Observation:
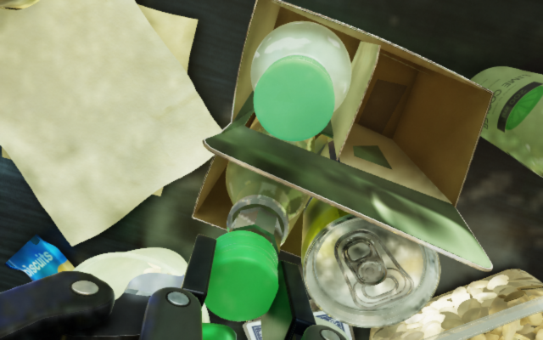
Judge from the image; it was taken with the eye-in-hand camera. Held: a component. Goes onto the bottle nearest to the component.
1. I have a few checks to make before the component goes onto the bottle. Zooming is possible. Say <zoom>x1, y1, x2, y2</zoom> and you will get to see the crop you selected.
<zoom>180, 200, 300, 320</zoom>
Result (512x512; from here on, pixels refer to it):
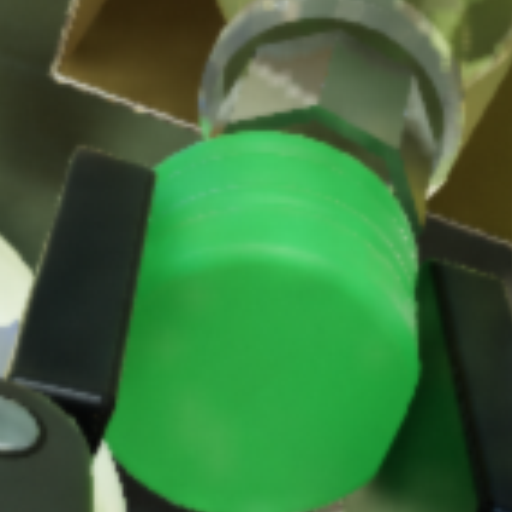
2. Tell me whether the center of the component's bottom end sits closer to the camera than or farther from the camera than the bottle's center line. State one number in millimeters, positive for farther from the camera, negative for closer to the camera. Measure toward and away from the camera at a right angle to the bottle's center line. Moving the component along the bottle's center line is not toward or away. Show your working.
Leading end at (264, 253), bottle at (303, 210)
Gap along the axis ≈ 3.2 mm
Pushed straight on, it lands at (270, 232)
Its miss has a component of 30.7 px farther from the camera
Scale that way ≈ 9.89 px/mm
Offset = 30.7 / 9.89 = 3.1 mm
So: 3.1
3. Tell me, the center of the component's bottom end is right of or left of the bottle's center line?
Left
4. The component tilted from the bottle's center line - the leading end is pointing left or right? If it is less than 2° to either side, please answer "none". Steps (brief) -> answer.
Leading end at (264, 253)
10 mm back along its center line: (257, 327)
If it were straight, that would be at (242, 324)
The difference has a component of 15.1 px right
At about 12.57 px/mm, that's 15.1 / 12.57 = 1.2 mm
Its back end leans asin(1.2 / 10) = 7° that way, so its leading end points left
So: Left
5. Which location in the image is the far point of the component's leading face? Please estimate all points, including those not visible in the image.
(230, 373)
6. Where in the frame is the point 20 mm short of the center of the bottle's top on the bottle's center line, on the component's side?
(264, 355)
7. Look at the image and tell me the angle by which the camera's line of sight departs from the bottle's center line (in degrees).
33°
